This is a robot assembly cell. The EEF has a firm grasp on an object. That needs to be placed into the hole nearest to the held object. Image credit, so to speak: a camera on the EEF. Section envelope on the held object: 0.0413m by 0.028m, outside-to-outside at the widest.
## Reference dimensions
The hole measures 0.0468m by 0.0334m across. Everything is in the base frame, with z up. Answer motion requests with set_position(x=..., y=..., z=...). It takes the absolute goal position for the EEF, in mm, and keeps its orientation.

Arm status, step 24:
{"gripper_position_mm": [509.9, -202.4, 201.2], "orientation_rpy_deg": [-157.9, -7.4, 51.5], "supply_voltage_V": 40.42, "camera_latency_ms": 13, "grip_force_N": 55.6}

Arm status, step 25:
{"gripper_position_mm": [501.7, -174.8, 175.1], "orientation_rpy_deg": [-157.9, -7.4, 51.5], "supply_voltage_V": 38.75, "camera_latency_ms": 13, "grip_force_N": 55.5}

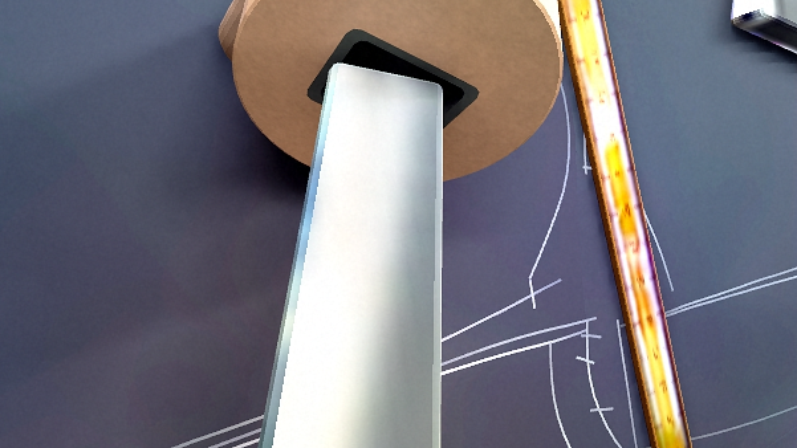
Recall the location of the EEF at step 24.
[509.9, -202.4, 201.2]

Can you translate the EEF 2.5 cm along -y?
set_position(x=501.7, y=-199.8, z=175.1)
